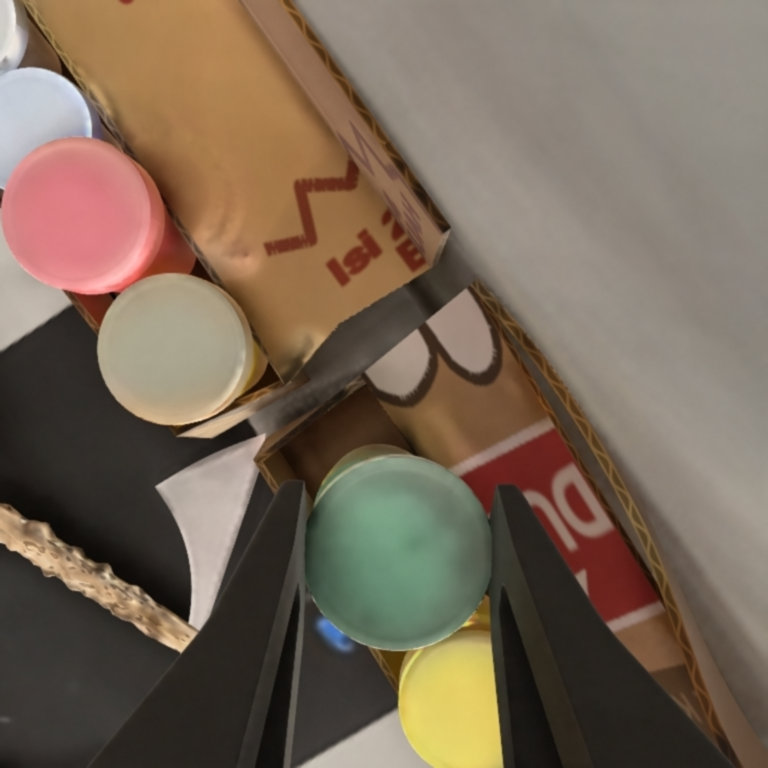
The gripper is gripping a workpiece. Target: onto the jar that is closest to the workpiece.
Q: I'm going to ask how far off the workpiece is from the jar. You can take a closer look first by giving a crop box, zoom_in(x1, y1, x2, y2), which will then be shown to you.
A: zoom_in(300, 430, 620, 750)
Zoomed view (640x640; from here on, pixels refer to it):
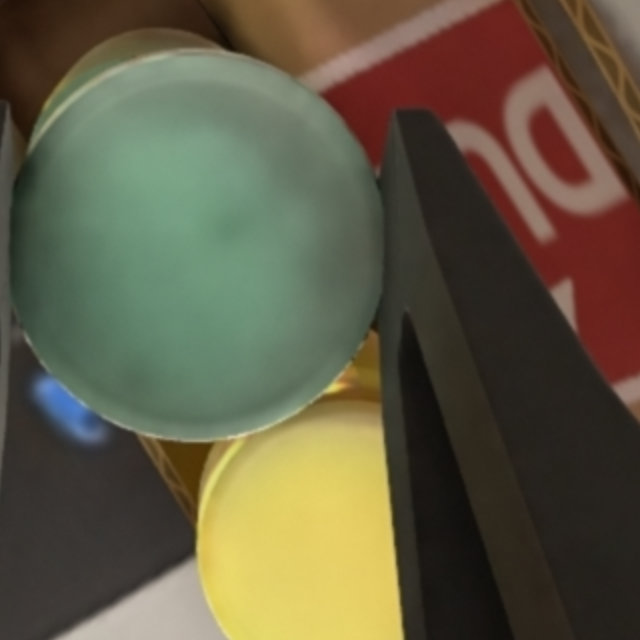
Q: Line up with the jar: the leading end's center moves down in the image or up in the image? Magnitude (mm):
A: 1 mm down
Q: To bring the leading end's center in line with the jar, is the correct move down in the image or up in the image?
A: down
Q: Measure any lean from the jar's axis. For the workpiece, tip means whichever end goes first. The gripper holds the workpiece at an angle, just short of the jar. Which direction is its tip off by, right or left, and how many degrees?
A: Left, 3 degrees
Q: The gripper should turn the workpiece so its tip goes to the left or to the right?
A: So the tip goes to the right.
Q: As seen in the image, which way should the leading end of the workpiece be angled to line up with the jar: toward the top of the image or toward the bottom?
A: top
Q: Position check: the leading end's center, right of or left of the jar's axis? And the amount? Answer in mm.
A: 5 mm right
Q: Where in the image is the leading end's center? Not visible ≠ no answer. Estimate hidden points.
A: (192, 230)
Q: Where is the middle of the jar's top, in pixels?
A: (148, 181)
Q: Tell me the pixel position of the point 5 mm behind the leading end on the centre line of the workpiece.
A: (195, 239)
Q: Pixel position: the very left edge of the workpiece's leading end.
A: (10, 230)
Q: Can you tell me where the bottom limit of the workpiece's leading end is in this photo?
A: (193, 414)
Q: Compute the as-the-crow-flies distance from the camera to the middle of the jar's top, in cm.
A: 16.4 cm
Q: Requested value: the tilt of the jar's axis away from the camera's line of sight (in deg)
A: 11
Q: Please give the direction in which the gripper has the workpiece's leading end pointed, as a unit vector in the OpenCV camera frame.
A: [-0.03, 0.05, 1.00]
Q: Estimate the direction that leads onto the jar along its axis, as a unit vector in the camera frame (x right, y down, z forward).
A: [0.03, -0.02, 1.00]
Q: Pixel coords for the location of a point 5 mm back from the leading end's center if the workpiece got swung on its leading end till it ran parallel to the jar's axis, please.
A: (191, 243)
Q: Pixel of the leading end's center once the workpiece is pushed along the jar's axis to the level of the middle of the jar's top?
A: (196, 174)
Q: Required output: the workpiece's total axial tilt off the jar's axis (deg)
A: 5
